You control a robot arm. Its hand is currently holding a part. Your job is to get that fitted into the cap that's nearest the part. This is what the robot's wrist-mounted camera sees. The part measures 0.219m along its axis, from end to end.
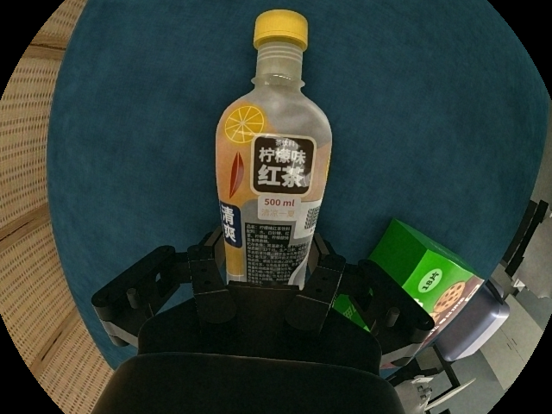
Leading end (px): (280, 50)
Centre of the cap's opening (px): (280, 46)
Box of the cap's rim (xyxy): [257, 36, 303, 54]
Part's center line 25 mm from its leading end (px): (277, 89)
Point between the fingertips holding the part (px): (267, 242)
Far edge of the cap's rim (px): (279, 54)
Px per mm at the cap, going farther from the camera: 0.6
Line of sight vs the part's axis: 66°
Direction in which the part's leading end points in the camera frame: [0.07, -0.94, -0.34]
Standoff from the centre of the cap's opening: 2 mm
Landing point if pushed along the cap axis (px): (280, 47)

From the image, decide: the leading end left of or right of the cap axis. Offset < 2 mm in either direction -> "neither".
neither

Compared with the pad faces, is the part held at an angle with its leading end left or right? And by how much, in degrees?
0°

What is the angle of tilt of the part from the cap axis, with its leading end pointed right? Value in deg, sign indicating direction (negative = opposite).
1

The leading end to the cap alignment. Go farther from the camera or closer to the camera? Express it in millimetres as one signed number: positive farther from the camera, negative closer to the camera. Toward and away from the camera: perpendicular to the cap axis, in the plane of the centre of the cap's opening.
-2

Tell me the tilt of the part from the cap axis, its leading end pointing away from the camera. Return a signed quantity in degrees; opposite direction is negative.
1
